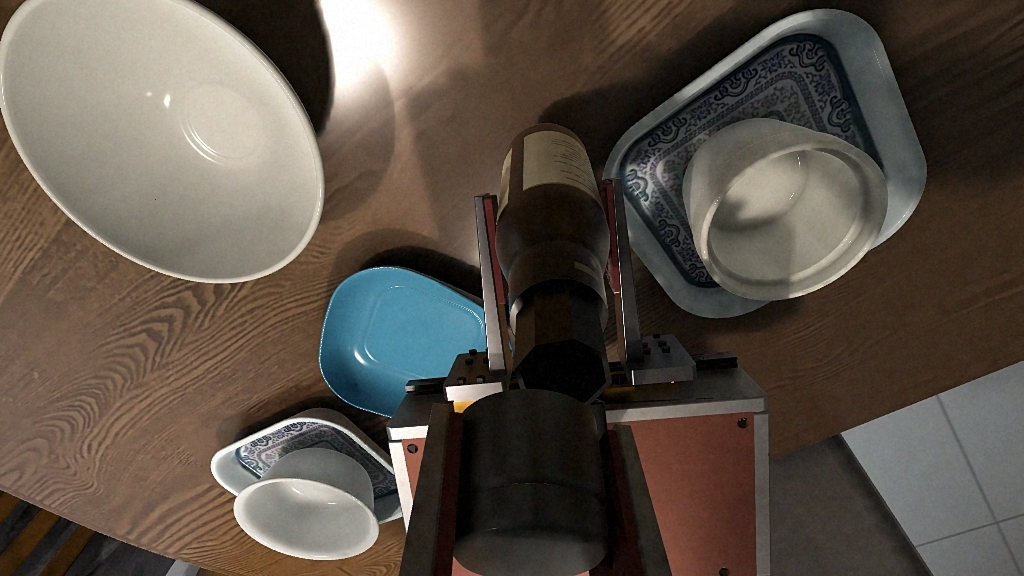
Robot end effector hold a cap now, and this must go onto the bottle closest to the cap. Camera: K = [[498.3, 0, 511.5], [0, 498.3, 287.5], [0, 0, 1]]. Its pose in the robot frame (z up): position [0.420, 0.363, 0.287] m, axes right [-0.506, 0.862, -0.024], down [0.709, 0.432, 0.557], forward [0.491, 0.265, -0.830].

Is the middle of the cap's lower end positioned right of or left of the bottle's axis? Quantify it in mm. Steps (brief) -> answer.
Leading end at [526, 428], bottle at [563, 376]
Gap along the axis ≈ 19.5 mm
Pushed straight on, it lands at [526, 369]
Its miss has a component of 36.6 px left
Scale that way ≈ 3.86 px/mm
Offset = 36.6 / 3.86 = 9.5 mm
So: Left, 9.5 mm
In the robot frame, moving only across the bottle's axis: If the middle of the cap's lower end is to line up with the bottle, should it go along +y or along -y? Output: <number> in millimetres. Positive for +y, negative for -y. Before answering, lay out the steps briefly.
Move right ≈ 9.5 mm, along [-0.57, 0.82, 0.00]
Move farther from the camera ≈ 3.1 mm, along [0.82, 0.57, 0.00]
y: 9.5 × 0.82 + 3.1 × 0.57 = 9.6 mm
So: 9.6
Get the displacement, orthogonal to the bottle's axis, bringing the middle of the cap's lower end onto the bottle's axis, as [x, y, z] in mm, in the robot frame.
[-2.8, 9.5, 0.0]
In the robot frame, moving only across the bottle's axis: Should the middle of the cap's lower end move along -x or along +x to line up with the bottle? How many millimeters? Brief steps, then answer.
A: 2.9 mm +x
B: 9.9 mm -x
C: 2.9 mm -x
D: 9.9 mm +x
Move right ≈ 9.5 mm, along [-0.57, 0.82, 0.00]
Move farther from the camera ≈ 3.1 mm, along [0.82, 0.57, 0.00]
x: 9.5 × -0.57 + 3.1 × 0.82 = -2.9 mm
So: C
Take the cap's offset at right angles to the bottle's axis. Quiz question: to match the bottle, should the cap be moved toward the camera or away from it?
Away from it
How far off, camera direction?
3.1 mm too close to the camera.
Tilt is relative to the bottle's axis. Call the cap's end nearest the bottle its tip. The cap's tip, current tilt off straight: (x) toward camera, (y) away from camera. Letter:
x
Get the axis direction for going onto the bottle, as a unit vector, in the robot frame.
[0.00, 0.00, -1.00]
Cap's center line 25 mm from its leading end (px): [529, 547]
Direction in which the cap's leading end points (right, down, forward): [0.00, -0.70, 0.72]
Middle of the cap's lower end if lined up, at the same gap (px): [568, 436]
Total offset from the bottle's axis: 9.9 mm
